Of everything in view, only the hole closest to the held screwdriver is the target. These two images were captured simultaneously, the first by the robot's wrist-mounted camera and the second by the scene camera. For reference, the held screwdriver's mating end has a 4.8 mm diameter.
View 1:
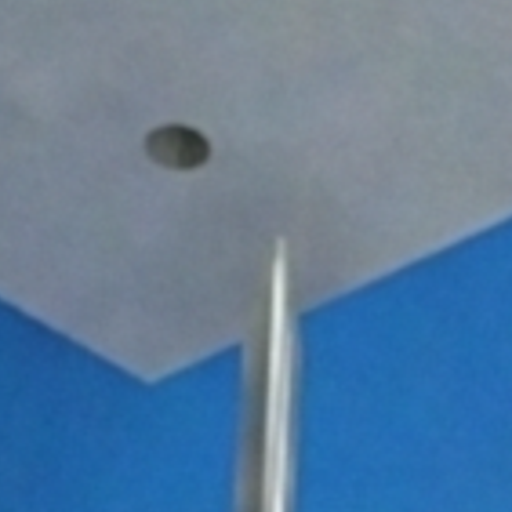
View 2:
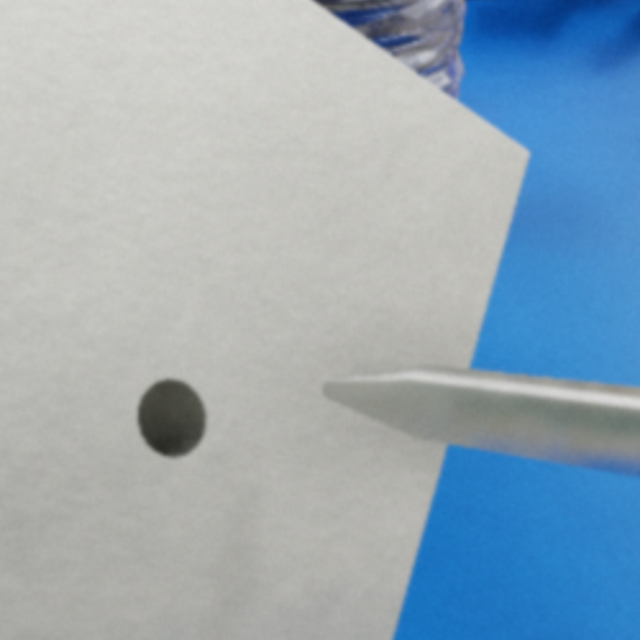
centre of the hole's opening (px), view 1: (177,148)
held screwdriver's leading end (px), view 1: (278,241)
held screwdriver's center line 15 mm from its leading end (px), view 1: (267,418)
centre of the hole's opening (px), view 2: (172,418)
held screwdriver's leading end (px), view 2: (330,388)
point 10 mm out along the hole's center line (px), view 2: (251,405)
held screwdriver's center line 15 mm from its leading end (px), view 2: (500,412)
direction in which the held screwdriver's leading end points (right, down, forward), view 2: [-0.51, -0.16, 0.85]
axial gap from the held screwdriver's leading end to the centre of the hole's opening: 6.8 mm
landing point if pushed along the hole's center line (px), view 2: (273,398)
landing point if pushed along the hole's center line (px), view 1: (281,171)
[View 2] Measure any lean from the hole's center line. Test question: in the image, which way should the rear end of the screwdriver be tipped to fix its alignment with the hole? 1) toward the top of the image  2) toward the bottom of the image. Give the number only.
1
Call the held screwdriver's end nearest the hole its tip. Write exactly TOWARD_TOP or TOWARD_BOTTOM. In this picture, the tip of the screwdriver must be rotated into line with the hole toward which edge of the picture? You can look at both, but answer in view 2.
TOWARD_BOTTOM
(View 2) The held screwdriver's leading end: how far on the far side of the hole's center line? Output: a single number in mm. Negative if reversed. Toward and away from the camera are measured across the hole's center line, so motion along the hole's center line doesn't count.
+9.0
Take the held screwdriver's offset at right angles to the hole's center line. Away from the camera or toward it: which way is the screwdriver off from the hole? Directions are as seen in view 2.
away
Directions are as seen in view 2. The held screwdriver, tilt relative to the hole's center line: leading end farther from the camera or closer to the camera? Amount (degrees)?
3 degrees closer
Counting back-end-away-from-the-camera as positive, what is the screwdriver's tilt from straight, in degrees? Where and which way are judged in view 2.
3 degrees
